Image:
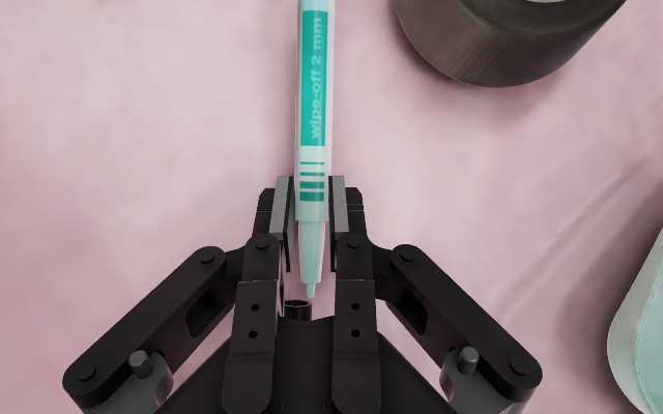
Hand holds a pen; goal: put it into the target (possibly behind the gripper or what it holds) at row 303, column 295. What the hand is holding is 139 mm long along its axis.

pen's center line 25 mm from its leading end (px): (311, 245)

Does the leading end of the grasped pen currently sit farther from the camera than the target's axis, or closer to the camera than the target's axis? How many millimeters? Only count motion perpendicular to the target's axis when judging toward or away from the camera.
4.9 mm closer

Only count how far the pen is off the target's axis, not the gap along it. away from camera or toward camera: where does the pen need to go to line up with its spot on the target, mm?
away from camera, 4.9 mm

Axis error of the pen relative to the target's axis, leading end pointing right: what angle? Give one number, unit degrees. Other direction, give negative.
1
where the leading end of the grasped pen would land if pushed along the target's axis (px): (310, 305)

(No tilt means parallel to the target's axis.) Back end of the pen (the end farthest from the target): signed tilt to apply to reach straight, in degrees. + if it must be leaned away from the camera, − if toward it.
6°

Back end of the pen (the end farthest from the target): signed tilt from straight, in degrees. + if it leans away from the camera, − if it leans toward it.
-6°
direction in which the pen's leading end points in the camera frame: [-0.02, 0.99, 0.11]
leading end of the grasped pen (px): (310, 297)
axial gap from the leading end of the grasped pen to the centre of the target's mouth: 3.6 mm
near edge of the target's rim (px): (295, 306)
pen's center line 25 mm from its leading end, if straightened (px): (312, 244)
